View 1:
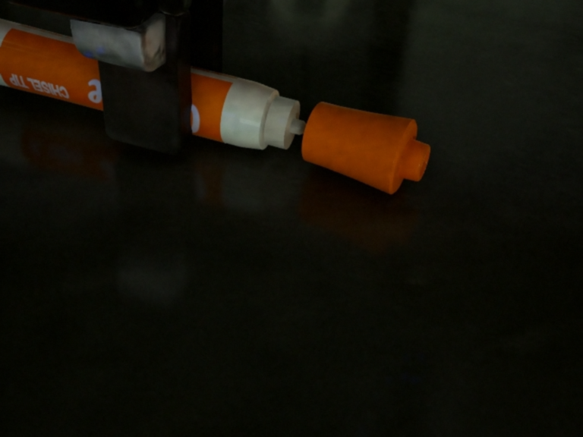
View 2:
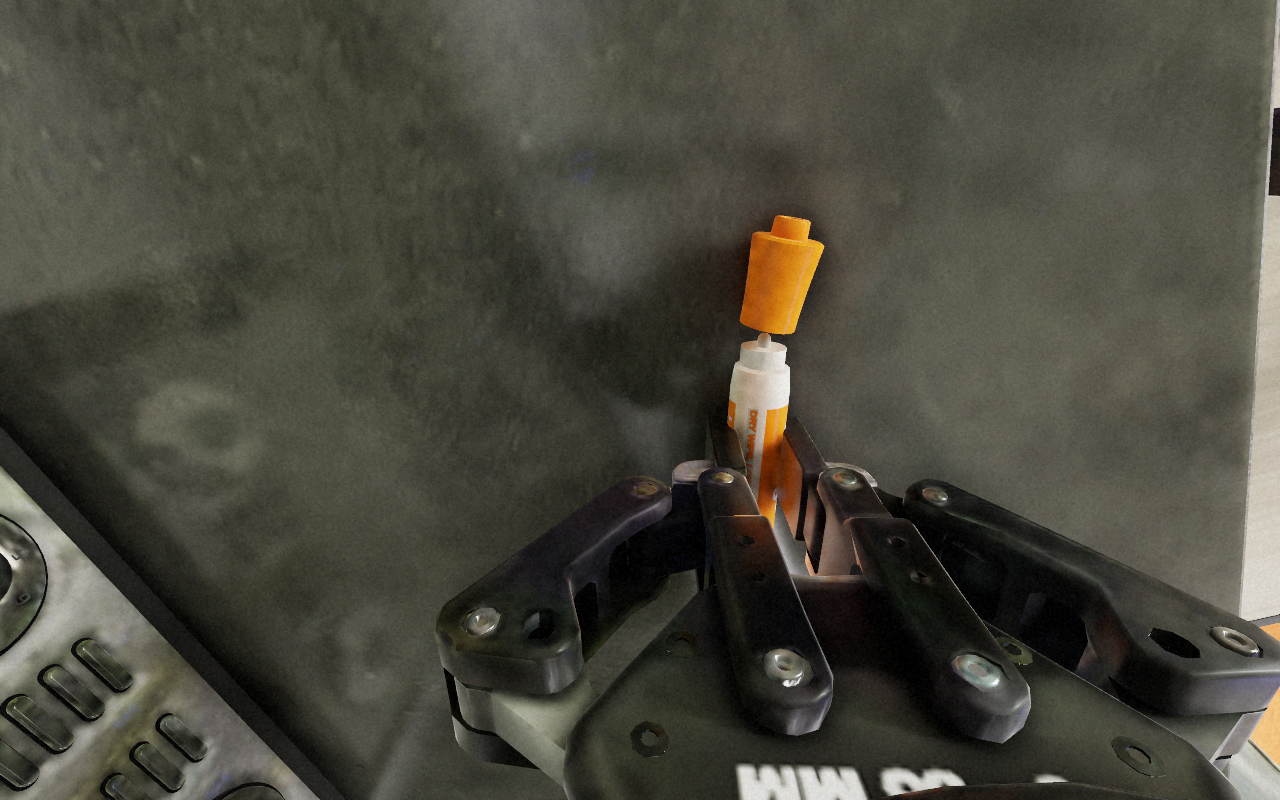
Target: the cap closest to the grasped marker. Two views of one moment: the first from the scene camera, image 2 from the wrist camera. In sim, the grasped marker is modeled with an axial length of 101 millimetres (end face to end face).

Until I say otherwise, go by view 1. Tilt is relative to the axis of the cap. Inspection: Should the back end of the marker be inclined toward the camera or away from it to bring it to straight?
The back end should be inclined 7.7° away from the camera.
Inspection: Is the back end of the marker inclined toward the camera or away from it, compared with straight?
The back end is inclined 7.7° toward the camera.
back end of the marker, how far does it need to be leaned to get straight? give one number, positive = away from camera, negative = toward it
+7.7°
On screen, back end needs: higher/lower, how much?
Higher, 2.0°
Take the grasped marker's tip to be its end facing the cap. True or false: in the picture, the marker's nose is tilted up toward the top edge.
True
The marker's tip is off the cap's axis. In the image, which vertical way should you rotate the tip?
Down
